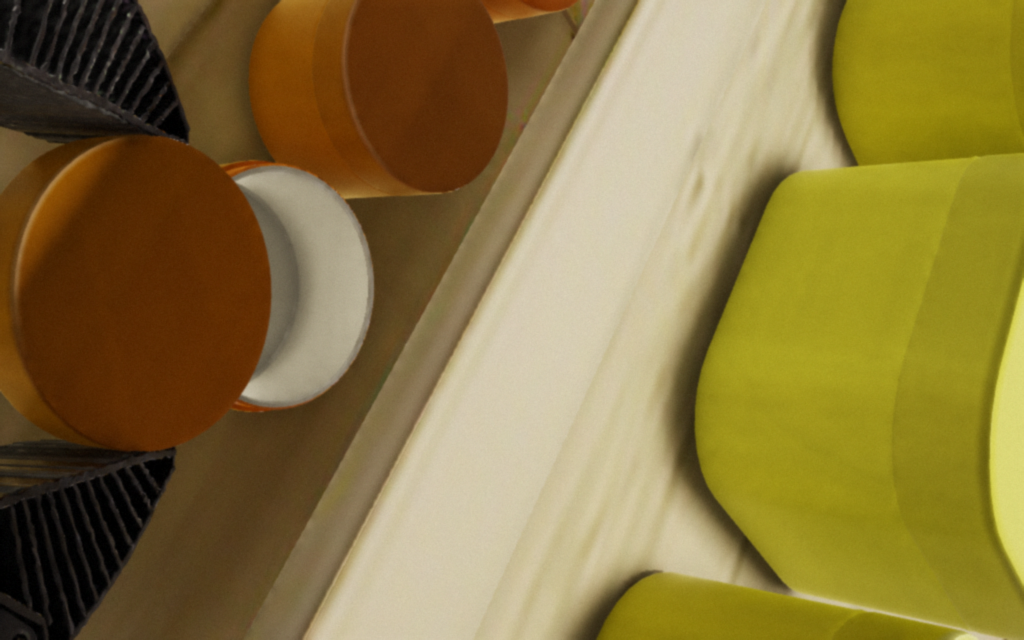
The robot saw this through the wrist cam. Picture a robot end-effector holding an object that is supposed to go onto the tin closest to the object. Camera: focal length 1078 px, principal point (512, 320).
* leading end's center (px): (115, 292)
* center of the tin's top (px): (284, 287)
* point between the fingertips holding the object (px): (119, 293)
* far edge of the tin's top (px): (376, 289)
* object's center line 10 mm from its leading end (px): (155, 293)
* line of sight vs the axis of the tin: 38°
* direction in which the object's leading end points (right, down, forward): [-0.85, -0.03, 0.53]
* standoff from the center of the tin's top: 0.007 m
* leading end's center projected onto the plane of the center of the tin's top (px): (93, 292)
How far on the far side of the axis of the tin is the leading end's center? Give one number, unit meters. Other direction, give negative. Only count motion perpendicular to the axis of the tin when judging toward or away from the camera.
-0.041
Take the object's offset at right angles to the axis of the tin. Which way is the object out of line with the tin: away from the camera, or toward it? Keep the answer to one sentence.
It is out of line toward the camera.
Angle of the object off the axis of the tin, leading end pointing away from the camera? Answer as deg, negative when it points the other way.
-8
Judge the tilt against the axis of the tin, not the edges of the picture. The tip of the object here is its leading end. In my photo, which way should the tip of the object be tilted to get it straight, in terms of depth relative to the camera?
Away from the camera
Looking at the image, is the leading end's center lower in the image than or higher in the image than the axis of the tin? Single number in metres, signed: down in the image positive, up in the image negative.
+0.002
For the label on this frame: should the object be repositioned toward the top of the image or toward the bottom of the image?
Top
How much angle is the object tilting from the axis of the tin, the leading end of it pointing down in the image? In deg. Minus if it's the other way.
0
